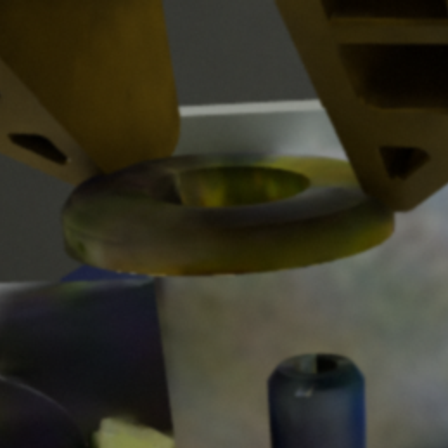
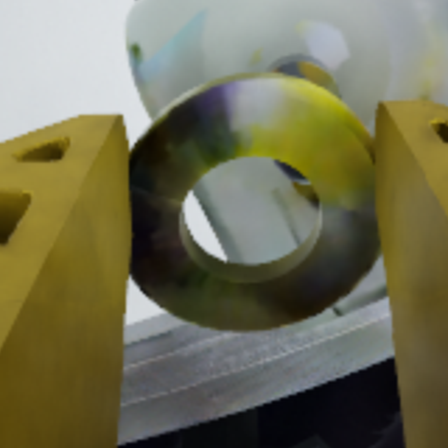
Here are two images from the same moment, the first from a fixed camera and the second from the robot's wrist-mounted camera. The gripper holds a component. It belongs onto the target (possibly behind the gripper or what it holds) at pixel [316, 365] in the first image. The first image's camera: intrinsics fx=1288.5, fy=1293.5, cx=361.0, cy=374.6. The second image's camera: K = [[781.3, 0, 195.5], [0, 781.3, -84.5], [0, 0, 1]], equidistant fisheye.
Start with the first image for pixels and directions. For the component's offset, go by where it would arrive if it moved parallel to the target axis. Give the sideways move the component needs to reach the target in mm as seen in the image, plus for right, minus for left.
+9 mm

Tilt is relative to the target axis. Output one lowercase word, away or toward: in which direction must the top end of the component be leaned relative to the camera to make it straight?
away

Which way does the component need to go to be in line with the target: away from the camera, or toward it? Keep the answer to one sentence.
It needs to go toward the camera.

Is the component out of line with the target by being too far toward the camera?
No
